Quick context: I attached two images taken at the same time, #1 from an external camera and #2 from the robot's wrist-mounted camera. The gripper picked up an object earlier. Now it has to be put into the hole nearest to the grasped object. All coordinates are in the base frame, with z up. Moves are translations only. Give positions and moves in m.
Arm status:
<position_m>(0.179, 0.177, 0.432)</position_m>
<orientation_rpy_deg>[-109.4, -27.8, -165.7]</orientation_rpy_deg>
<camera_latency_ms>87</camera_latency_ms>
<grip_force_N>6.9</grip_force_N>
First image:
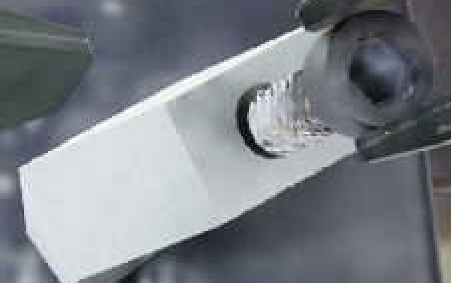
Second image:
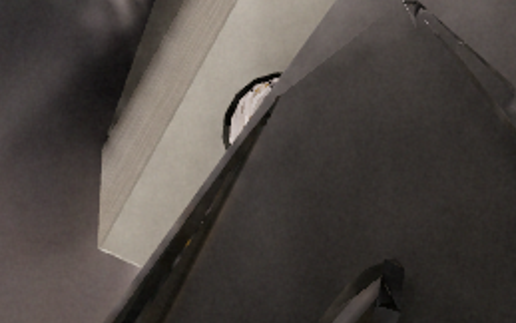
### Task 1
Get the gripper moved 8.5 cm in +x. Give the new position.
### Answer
(0.264, 0.177, 0.432)
